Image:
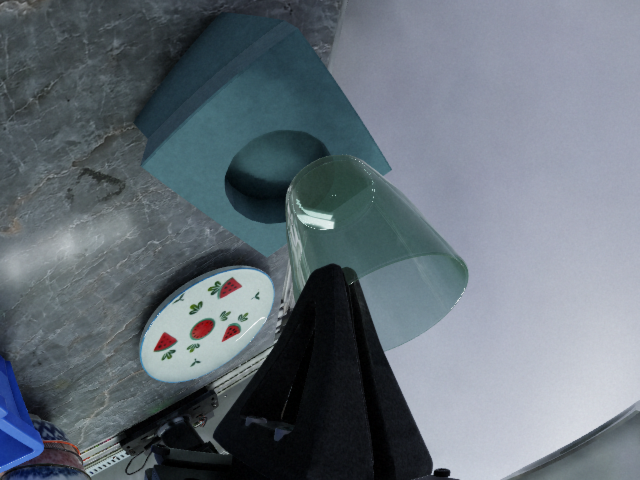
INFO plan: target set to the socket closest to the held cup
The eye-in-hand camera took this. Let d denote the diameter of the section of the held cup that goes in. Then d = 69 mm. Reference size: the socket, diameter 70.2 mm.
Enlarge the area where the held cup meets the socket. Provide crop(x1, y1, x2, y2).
crop(140, 80, 440, 380)
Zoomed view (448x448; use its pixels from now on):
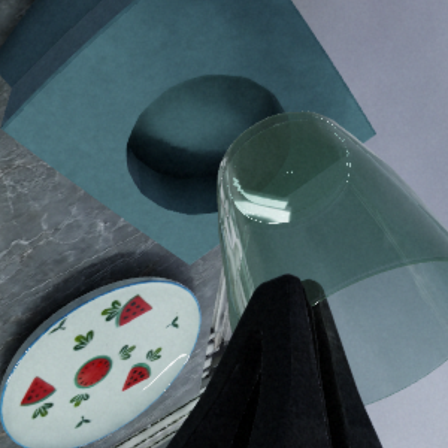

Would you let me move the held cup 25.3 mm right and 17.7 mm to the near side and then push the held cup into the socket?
Not yet. That move goes the wrong way. Move the held cup 25.3 mm left and 17.7 mm to the near side. Then guide it straight in.
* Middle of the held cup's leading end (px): (286, 170)
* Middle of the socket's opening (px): (211, 150)
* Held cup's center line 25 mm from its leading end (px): (305, 208)
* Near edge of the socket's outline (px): (176, 83)
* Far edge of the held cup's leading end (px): (303, 215)
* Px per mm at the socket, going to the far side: 1.9
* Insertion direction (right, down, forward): [-0.29, -0.69, 0.66]
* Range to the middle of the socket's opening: 20.7 cm
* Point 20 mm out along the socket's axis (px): (221, 179)
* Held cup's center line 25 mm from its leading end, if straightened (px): (306, 208)
